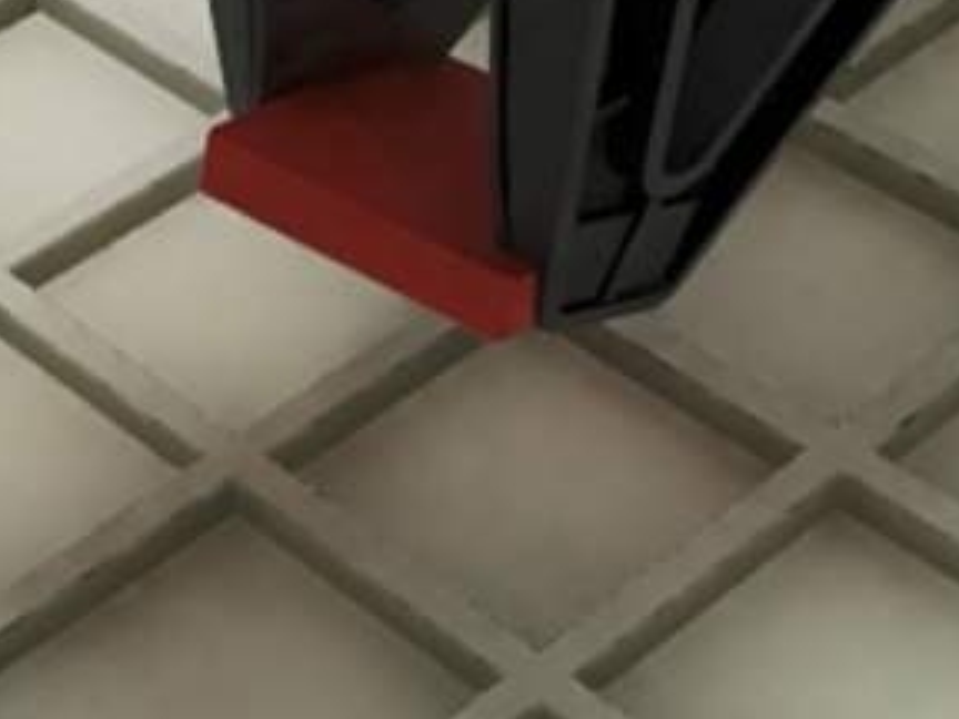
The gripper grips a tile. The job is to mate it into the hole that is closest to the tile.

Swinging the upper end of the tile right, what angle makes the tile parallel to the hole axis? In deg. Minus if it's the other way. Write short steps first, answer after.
Bottom at (449, 214)
10 mm back along its center line: (478, 82)
If it were straight, that would be at (445, 96)
The difference has a component of 32.2 px right
At about 15.19 px/mm, that's 32.2 / 15.19 = 2.1 mm
Its upper end leans asin(2.1 / 10) = 12° that way, so its bottom points left
Final answer: -12
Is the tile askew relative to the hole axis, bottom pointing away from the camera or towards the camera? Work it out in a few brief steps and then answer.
If it were straight, the tile would be seen about 51° from end-on
It's seen about 64° from end-on
Its upper end leans 64 - 51 = 13° away from the camera, so its bottom points towards the camera
Final answer: Towards
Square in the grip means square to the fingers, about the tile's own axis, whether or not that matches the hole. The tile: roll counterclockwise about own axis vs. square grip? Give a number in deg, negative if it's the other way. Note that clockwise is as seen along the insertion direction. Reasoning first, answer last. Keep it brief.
Across its bottom, its midline runs from (303, 143) to (604, 289)
Square in the fingers, that would run from (325, 136) to (583, 299)
So it's rolled about 11° counterclockwise
Final answer: 11
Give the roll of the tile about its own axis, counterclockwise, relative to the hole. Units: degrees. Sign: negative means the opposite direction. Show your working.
Across its bottom, its midline runs from (303, 143) to (604, 289)
Matched to the hole, that would run from (323, 137) to (585, 298)
So it's rolled about 10° counterclockwise
Final answer: 10
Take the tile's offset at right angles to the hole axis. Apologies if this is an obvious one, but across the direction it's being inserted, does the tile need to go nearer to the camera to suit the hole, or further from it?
nearer
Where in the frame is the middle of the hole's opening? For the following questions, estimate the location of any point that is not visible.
(532, 452)
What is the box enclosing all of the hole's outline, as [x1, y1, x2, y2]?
[265, 279, 804, 650]
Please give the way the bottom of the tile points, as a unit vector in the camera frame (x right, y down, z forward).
[-0.15, 0.85, 0.50]
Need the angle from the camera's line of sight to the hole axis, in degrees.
46 deg
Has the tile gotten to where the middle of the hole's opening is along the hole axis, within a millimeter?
No
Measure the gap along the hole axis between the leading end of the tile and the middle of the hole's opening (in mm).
16.3 mm
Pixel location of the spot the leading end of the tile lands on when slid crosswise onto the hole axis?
(531, 273)
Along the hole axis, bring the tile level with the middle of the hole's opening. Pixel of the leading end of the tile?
(454, 391)
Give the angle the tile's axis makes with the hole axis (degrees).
17 deg
